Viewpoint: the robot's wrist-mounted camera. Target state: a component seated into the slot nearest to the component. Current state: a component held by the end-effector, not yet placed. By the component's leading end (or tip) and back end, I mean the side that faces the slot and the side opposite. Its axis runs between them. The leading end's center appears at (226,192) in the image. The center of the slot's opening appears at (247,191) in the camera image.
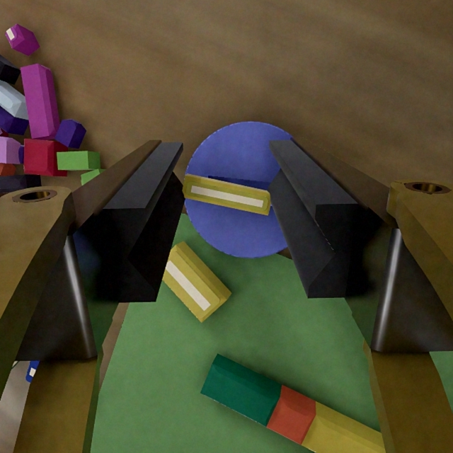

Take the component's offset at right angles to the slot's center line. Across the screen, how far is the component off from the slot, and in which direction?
7.0 mm to the left

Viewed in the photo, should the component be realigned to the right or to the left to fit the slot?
Right

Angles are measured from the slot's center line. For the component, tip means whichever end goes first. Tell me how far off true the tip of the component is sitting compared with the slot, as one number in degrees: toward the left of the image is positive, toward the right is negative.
14°

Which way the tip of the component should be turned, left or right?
It should be turned to the right.

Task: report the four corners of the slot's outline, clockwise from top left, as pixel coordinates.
(208,175), (291,184), (288,208), (206,197)

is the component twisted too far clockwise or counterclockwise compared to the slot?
clockwise

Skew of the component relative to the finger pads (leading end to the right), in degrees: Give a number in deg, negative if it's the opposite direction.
0

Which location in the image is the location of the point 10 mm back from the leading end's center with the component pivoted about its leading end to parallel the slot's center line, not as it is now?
(220,193)

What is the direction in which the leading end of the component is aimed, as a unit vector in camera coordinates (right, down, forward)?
[-0.02, -0.21, 0.98]

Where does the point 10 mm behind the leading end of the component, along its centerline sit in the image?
(227,195)

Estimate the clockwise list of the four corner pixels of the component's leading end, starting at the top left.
(187,173), (269,191), (264,211), (183,193)

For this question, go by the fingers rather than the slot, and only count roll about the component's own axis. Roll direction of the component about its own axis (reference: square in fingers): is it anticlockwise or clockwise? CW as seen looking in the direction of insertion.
clockwise

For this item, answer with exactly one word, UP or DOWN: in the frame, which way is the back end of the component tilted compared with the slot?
DOWN

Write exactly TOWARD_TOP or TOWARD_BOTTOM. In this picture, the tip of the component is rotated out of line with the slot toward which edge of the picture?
TOWARD_TOP

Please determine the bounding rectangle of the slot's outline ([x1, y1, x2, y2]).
[206, 175, 291, 208]

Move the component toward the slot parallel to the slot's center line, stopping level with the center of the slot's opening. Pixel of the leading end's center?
(230,192)

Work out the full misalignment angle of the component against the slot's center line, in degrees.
15
